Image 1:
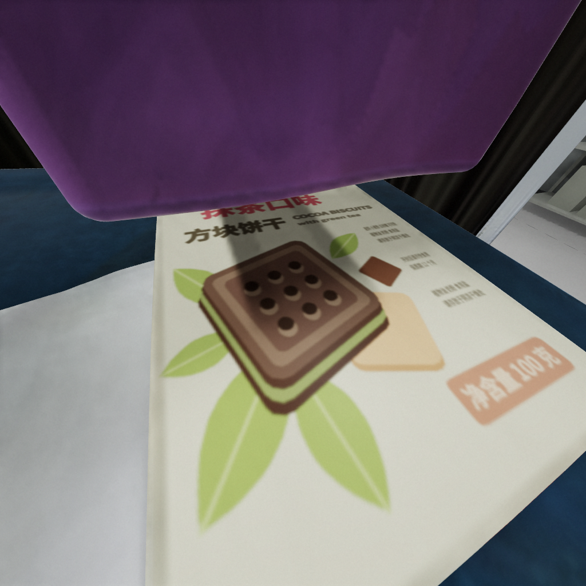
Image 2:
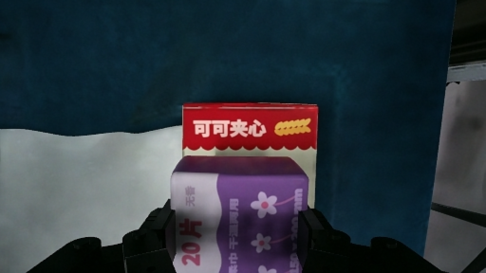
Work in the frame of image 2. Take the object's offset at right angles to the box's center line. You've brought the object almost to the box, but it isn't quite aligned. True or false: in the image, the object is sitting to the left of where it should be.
True
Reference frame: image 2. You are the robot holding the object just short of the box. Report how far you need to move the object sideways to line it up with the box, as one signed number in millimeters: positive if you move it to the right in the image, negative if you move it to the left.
+11 mm
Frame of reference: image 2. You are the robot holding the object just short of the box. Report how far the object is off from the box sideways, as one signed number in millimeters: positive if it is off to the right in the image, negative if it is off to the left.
-11 mm
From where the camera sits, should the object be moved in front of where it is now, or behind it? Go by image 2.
behind
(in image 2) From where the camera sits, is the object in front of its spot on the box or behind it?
in front
